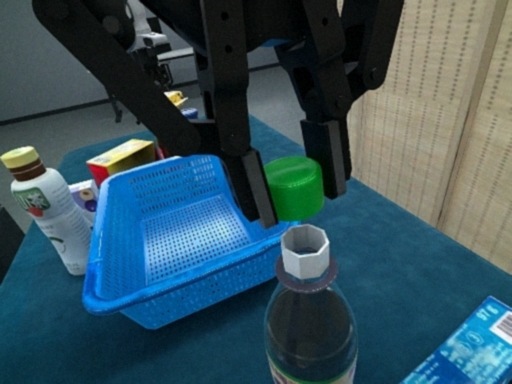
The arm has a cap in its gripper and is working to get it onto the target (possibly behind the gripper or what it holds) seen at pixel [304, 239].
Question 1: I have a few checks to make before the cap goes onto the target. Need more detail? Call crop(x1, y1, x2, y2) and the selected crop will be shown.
crop(230, 150, 390, 310)
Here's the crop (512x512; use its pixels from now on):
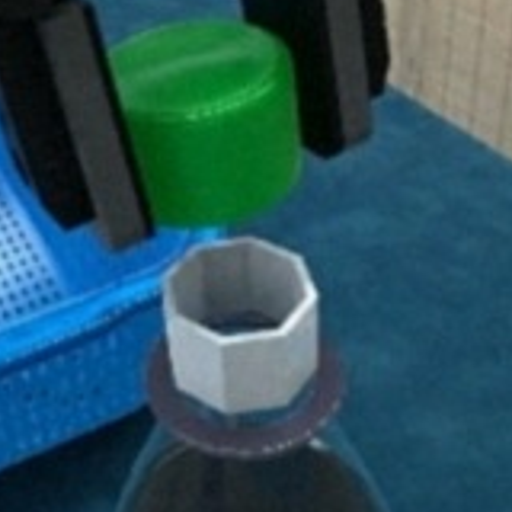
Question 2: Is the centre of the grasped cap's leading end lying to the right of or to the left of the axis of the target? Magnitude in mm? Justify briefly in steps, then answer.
Lower end at (203, 166), target at (236, 286)
Gap along the axis ≈ 17.5 mm
Pushed straight on, it lands at (209, 250)
Its miss has a component of 24.6 px left
Scale that way ≈ 6.1 px/mm
Offset = 24.6 / 6.1 = 4.0 mm
=> 4.0 mm left
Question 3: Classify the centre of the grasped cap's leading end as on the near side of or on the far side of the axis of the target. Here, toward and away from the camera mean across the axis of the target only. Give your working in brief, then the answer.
Lower end at (203, 166), target at (236, 286)
Gap along the axis ≈ 17.5 mm
Pushed straight on, it lands at (209, 250)
Its miss has a component of 37.3 px to the far side
Scale that way ≈ 4.08 px/mm
Offset = 37.3 / 4.08 = 9.1 mm
=> far side
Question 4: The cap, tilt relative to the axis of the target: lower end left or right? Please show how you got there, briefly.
Lower end at (203, 166)
10 mm back along its center line: (194, 114)
If it were straight, that would be at (199, 113)
The difference has a component of 4.3 px left
At about 6.56 px/mm, that's 4.3 / 6.56 = 0.7 mm
Its tail end leans asin(0.7 / 10) = 4° that way, so its lower end points right
=> right
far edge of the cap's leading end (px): (200, 115)
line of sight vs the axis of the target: 47 degrees
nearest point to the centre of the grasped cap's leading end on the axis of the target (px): (231, 200)
